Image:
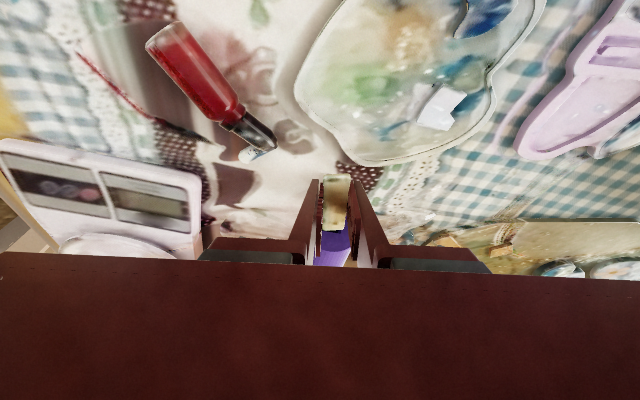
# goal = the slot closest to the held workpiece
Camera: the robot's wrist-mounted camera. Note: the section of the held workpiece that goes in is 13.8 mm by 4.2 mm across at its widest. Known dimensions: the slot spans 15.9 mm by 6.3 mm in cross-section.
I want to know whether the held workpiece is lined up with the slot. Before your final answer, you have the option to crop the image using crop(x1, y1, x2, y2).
crop(280, 150, 400, 270)
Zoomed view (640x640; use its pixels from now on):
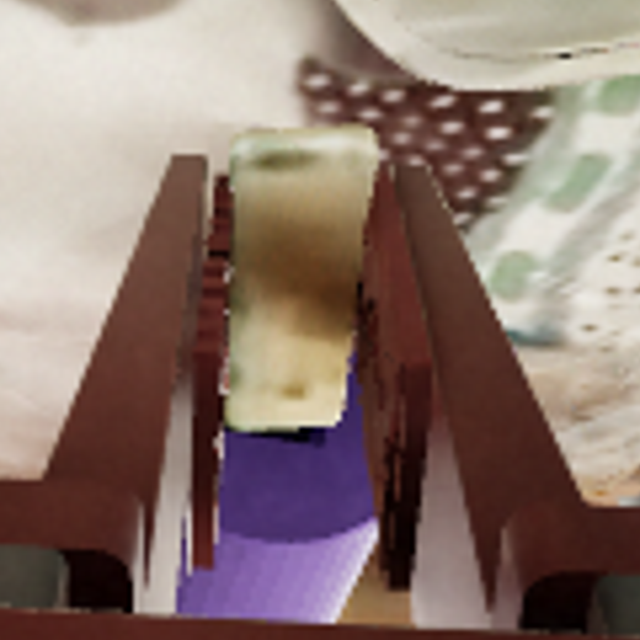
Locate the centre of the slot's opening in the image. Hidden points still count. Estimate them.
[263, 417]
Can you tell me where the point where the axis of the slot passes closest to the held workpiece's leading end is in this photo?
[282, 365]
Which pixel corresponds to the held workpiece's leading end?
[280, 421]
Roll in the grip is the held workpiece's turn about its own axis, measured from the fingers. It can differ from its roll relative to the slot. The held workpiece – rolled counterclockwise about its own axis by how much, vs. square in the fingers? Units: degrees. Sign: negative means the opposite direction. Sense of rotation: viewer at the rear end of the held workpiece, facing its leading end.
3
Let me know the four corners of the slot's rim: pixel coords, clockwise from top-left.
[202, 387], [325, 408], [326, 447], [199, 426]
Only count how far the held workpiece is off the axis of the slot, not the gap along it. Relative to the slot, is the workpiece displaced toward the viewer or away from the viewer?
Toward the viewer
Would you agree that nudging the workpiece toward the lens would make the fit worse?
Yes
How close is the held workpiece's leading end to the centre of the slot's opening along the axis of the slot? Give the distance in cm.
0.99 cm
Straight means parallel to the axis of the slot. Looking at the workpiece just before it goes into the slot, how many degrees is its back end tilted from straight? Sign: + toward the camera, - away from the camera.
-6°
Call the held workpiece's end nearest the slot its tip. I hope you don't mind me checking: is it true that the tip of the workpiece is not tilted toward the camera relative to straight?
No
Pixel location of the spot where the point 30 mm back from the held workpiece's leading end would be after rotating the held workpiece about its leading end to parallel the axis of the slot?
[349, 233]
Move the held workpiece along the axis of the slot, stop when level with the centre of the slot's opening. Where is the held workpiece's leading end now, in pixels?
[261, 472]
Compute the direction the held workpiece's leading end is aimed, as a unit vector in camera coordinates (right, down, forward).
[-0.02, 0.82, 0.57]
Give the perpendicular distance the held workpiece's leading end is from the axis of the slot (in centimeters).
0.86 cm
